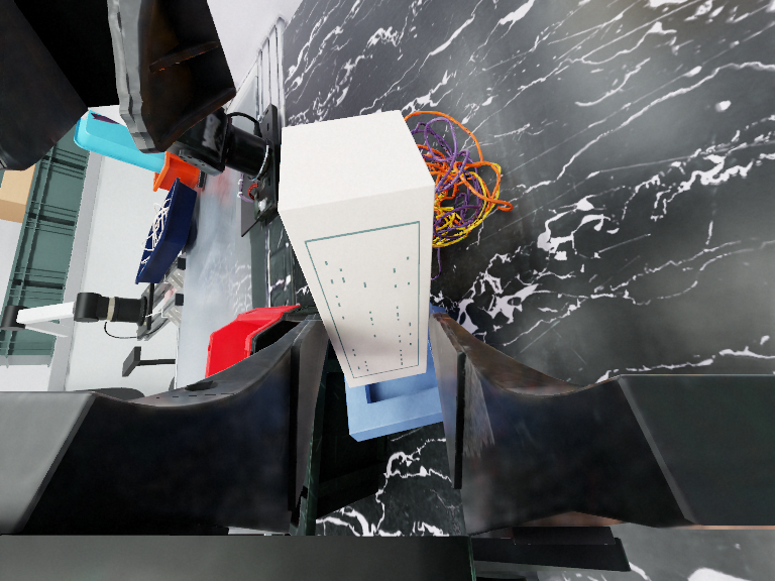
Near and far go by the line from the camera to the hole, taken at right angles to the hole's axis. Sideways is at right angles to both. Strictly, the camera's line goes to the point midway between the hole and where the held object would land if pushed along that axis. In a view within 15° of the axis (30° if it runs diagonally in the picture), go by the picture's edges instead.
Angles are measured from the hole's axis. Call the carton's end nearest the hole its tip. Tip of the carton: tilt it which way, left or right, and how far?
8° to the right

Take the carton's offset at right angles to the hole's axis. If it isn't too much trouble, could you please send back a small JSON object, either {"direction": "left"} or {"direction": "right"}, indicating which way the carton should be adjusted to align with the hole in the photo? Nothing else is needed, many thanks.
{"direction": "right"}
